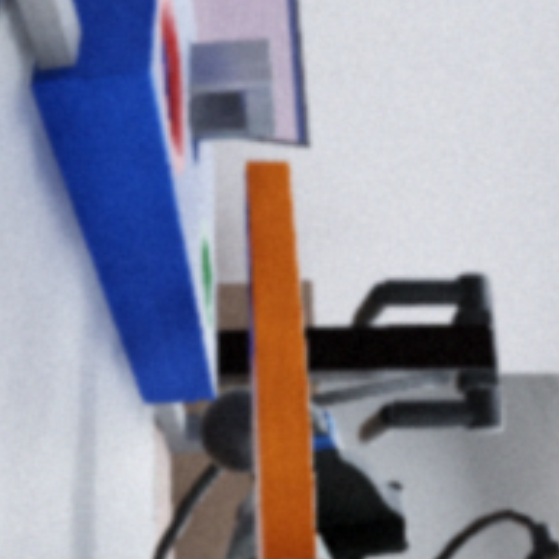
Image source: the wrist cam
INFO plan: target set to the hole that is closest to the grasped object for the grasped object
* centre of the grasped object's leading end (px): (266, 167)
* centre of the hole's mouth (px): (213, 112)
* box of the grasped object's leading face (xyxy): [244, 158, 289, 176]
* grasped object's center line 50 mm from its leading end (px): (278, 414)
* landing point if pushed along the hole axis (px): (263, 110)

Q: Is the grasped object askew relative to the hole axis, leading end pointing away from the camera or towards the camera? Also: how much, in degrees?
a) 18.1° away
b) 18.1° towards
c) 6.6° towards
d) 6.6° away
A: c

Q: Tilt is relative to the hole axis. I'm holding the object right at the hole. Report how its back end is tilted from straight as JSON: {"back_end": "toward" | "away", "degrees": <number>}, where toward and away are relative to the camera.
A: {"back_end": "away", "degrees": 6.6}

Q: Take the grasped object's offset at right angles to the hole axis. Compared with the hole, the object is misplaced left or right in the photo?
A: Right

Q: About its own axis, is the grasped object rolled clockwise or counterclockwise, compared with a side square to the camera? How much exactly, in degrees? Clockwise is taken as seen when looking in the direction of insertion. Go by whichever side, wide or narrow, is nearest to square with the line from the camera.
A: clockwise, 5.7°

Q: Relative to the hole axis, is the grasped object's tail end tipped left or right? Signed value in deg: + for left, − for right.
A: -0.1
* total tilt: 6.6°
